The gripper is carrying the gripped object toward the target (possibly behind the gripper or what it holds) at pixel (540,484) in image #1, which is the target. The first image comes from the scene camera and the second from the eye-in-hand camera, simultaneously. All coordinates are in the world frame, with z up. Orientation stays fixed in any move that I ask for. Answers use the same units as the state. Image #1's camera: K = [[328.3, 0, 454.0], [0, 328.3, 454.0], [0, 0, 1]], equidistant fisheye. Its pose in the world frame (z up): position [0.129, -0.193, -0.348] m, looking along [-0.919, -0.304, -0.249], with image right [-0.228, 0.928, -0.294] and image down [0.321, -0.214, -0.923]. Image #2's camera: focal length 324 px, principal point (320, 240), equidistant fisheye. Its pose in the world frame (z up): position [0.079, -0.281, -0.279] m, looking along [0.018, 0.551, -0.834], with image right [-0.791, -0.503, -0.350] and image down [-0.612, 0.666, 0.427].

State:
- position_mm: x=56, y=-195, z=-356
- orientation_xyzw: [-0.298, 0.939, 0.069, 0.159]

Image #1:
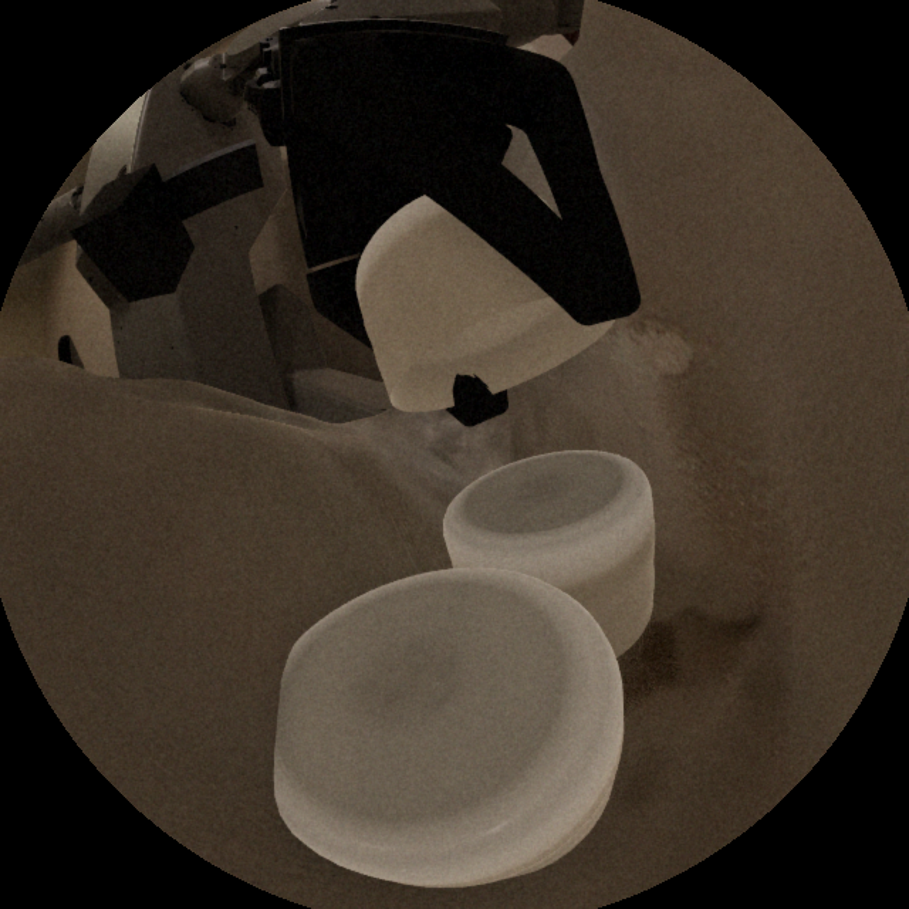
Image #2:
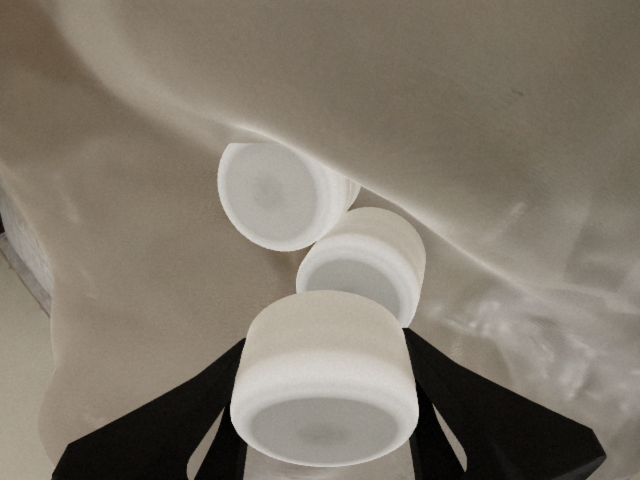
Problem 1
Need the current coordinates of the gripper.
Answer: x=56, y=-195, z=-356

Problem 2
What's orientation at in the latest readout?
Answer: [-0.298, 0.939, 0.069, 0.159]

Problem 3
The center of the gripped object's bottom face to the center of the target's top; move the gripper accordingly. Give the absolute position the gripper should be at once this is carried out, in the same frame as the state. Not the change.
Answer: x=55, y=-195, z=-386
